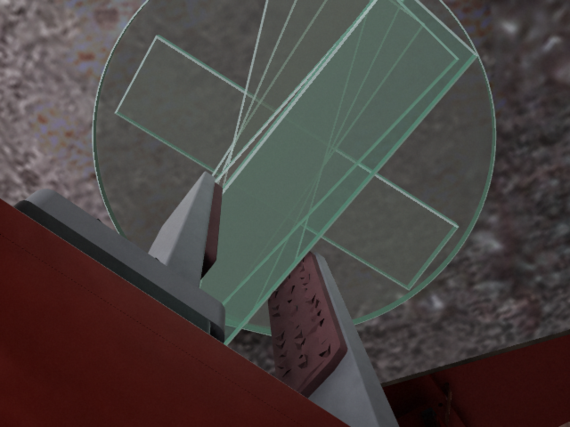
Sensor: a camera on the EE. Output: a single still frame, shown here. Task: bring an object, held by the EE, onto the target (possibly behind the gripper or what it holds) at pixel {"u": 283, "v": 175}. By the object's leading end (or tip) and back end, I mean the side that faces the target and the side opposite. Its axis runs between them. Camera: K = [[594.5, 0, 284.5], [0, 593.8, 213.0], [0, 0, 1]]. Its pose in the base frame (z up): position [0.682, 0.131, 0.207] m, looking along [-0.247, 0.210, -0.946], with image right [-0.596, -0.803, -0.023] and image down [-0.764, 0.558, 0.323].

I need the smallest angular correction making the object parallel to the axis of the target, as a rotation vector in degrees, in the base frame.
[-3, 3, 0]
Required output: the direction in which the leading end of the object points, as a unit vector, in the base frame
[0.05, 0.05, -1.00]
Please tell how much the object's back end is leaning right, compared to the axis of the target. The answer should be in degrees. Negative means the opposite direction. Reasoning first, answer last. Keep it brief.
Leading end at x=283, y=196
10 mm back along its center line: x=284, y=207
If it were straight, that would be at x=282, y=207
The difference has a component of 2.7 px right
At about 3.83 px/mm, that's 2.7 / 3.83 = 0.7 mm
Its back end leans asin(0.7 / 10) = 4° that way, so its leading end points left
Final answer: 4
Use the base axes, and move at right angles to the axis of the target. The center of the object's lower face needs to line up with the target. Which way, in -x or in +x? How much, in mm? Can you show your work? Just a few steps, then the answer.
Move right ≈ -0.3 mm, along [-0.66, -0.75, 0.00]
Move away from the camera ≈ -0.2 mm, along [-0.75, 0.66, 0.00]
x: -0.3 × -0.66 + -0.2 × -0.75 = 0.3 mm
Final answer: +x, 0.3 mm
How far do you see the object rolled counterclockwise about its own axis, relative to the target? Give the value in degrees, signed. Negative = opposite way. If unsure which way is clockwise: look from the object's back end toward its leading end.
2
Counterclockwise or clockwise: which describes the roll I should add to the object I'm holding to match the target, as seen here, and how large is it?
Clockwise, 2°.
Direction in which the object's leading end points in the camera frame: [-0.05, -0.33, 0.94]
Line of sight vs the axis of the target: 15 deg
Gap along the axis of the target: 20.7 mm
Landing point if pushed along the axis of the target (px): x=284, y=176
